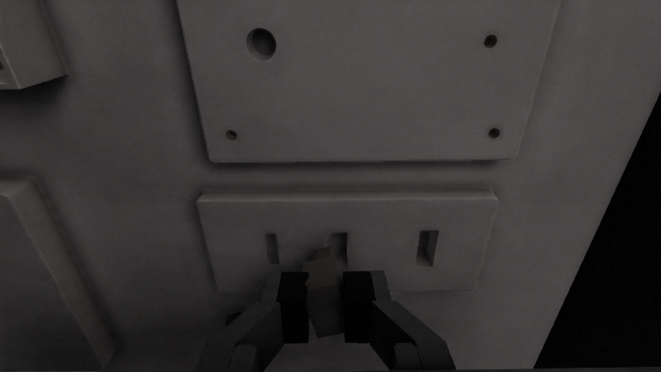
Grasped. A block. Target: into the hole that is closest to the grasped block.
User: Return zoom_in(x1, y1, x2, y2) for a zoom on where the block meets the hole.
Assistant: zoom_in(260, 200, 420, 360)
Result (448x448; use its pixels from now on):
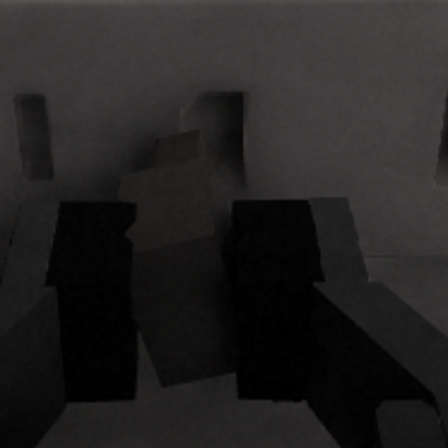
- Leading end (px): (187, 182)
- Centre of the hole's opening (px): (214, 141)
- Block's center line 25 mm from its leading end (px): (186, 309)
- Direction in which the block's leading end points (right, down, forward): [-0.01, -0.40, 0.92]
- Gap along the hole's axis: 7 mm
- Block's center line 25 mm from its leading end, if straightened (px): (185, 325)
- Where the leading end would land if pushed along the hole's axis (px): (187, 149)
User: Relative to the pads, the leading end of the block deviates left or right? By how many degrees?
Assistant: 0°
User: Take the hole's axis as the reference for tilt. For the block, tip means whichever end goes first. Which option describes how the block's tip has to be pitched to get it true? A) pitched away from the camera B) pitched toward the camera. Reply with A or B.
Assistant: B
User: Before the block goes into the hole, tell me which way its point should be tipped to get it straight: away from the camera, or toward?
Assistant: Toward
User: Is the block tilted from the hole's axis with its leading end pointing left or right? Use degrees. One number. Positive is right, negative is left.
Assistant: 0
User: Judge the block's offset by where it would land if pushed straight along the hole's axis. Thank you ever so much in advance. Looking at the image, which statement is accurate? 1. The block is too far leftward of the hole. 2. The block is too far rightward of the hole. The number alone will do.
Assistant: 1
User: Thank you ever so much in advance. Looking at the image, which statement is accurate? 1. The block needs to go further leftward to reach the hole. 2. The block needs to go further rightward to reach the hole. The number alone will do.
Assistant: 2
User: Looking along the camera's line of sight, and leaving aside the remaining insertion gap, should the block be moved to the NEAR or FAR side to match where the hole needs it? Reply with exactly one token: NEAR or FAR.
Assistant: NEAR
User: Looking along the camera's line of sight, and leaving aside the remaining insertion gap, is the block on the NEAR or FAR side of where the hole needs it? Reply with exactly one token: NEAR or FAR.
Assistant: FAR
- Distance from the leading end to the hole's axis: 4 mm
